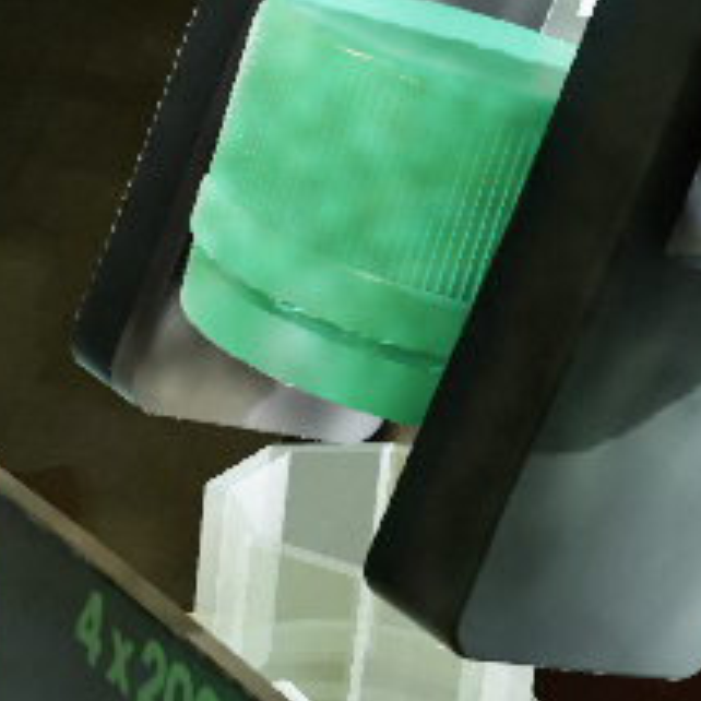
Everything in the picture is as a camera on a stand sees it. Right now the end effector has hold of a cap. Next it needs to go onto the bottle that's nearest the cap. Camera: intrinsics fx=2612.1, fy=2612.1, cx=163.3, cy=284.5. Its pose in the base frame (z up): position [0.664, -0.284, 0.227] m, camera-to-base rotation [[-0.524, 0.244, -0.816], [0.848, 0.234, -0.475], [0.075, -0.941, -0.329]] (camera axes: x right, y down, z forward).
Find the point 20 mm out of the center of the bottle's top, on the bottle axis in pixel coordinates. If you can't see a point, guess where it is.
[413, 188]
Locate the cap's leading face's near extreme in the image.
[385, 421]
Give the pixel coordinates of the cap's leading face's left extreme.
[179, 293]
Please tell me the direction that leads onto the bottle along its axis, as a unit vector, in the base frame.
[0.00, 0.00, -1.00]
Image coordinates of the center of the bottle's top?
[377, 506]
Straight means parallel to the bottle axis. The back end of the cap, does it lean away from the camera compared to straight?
Yes
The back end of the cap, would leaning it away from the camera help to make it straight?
No
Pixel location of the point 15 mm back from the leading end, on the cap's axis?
[466, 105]
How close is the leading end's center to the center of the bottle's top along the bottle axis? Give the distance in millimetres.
11.3 mm
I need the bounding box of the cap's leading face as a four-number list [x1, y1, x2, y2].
[178, 272, 601, 446]
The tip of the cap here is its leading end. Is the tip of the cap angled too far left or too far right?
Too far left
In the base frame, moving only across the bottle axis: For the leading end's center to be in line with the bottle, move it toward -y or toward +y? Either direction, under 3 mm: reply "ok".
ok
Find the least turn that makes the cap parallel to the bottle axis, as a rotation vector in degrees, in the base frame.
[8, 8, 0]
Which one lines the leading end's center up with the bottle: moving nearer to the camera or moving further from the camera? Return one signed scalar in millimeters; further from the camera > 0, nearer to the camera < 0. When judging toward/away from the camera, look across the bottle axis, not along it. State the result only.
4.1
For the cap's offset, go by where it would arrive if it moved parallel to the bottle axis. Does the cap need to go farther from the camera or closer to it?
Farther from the camera, by 4.1 mm.
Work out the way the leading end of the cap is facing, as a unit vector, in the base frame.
[0.14, -0.13, -0.98]
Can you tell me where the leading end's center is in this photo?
[390, 354]
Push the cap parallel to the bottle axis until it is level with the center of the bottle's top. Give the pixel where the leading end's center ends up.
[370, 533]
